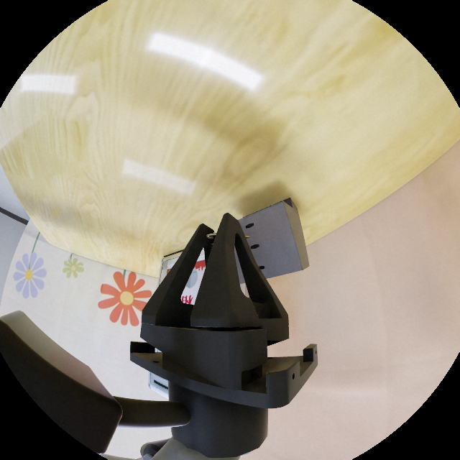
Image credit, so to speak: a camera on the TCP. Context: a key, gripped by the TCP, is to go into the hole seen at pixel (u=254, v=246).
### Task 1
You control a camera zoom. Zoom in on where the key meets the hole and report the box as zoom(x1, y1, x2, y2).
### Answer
zoom(220, 180, 320, 280)
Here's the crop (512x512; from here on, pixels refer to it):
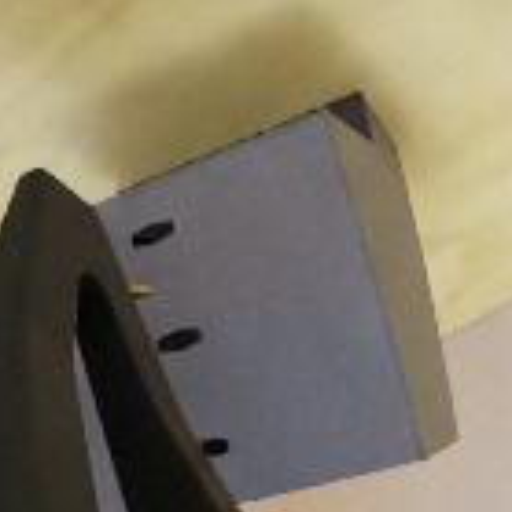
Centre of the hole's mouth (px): (178, 340)
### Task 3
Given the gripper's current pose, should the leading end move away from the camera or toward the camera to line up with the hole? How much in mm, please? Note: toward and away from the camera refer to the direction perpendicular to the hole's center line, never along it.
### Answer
Away, 3.3 mm
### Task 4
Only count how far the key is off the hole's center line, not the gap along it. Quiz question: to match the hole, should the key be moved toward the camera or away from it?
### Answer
Away from it
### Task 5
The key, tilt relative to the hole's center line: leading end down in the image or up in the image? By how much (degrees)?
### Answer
Can't tell exactly from this view: probably between 16.0° up and 22.0° down. I'd look again from closer, or from another side.
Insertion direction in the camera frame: [0.58, 0.08, 0.81]
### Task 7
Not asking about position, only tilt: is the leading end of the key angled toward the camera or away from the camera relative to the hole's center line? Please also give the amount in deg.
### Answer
Hard to tell from this view: probably between 10.0° toward and 32.0° away. A closer look or another angle would help.
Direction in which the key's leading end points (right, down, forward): [0.57, 0.03, 0.82]
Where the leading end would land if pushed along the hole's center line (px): (196, 297)
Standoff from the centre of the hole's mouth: 19.7 mm
